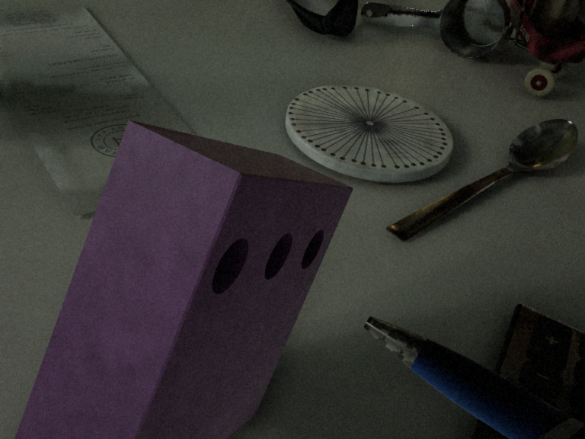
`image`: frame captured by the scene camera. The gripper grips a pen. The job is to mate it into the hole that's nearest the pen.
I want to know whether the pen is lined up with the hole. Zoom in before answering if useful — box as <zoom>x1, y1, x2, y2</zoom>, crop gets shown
<zoom>230, 99, 570, 439</zoom>
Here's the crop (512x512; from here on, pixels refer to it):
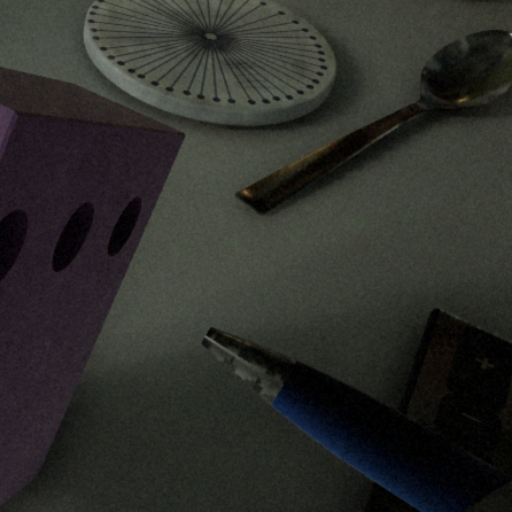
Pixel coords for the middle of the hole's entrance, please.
(73, 237)
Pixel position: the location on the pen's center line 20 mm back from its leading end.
(314, 402)
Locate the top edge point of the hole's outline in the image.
(91, 202)
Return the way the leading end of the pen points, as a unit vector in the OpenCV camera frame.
[-0.83, -0.49, 0.26]
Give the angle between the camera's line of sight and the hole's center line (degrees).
72
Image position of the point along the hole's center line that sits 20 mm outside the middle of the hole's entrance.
(176, 290)
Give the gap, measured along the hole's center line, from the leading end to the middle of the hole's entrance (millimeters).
27.0
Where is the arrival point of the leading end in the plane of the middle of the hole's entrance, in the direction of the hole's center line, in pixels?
(69, 262)
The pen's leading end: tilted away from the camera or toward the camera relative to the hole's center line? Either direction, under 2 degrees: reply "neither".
Toward
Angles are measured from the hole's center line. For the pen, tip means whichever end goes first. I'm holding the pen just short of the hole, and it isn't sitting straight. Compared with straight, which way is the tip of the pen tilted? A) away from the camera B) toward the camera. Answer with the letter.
B
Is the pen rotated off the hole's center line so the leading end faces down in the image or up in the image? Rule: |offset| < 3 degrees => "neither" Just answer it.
Up
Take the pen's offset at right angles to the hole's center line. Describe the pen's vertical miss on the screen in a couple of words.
Too far down
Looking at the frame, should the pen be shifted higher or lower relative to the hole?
Higher
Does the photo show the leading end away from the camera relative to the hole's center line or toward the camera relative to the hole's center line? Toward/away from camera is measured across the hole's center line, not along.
Away
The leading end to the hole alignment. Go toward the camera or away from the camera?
Toward
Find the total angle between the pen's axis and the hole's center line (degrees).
5
